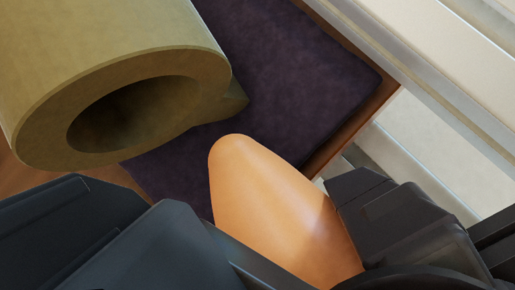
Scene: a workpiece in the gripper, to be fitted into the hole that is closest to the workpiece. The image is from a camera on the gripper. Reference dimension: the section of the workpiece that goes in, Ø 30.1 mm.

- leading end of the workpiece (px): (222, 138)
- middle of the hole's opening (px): (141, 116)
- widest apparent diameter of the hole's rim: 145 px
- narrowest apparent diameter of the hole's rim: 59 px
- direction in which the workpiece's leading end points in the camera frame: [-0.55, -0.82, 0.17]
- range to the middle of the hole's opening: 9.9 cm
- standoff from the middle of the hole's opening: 16.4 mm
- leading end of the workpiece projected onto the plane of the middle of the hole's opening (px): (193, 89)
